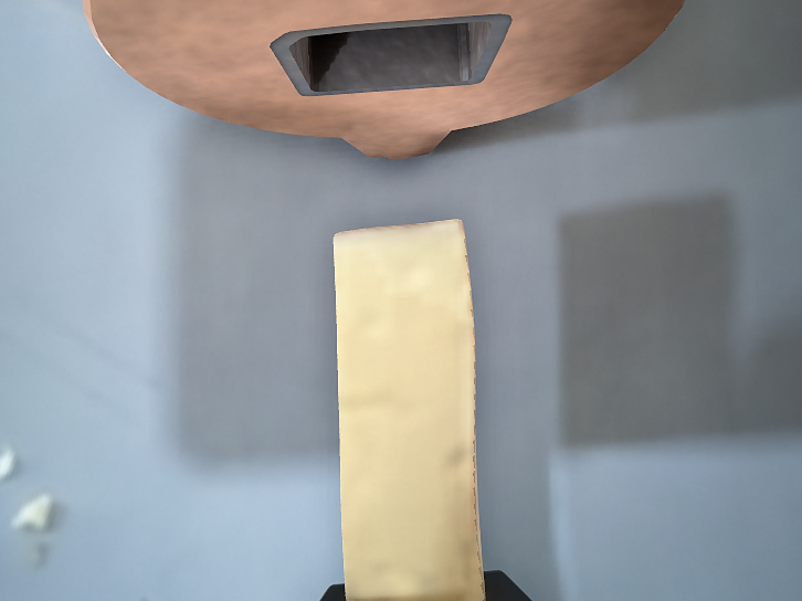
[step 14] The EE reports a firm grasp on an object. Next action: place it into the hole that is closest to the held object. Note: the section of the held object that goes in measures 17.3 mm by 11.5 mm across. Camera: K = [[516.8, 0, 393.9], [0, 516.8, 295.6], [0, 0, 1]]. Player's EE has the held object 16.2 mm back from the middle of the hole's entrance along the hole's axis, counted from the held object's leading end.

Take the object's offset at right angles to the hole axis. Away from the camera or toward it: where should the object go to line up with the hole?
Toward it
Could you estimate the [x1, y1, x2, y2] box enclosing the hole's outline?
[290, 22, 490, 91]
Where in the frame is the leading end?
(401, 224)
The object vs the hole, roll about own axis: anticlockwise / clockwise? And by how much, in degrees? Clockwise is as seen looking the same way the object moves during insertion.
8° anticlockwise
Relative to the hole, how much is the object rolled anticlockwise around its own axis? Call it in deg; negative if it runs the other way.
8
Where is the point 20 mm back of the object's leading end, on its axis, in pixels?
(413, 381)
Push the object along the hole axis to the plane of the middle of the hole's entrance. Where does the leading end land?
(394, 96)
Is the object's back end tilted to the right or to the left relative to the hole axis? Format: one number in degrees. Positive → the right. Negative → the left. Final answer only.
1
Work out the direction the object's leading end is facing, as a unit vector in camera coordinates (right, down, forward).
[-0.07, -1.00, -0.01]
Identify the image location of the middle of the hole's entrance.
(390, 61)
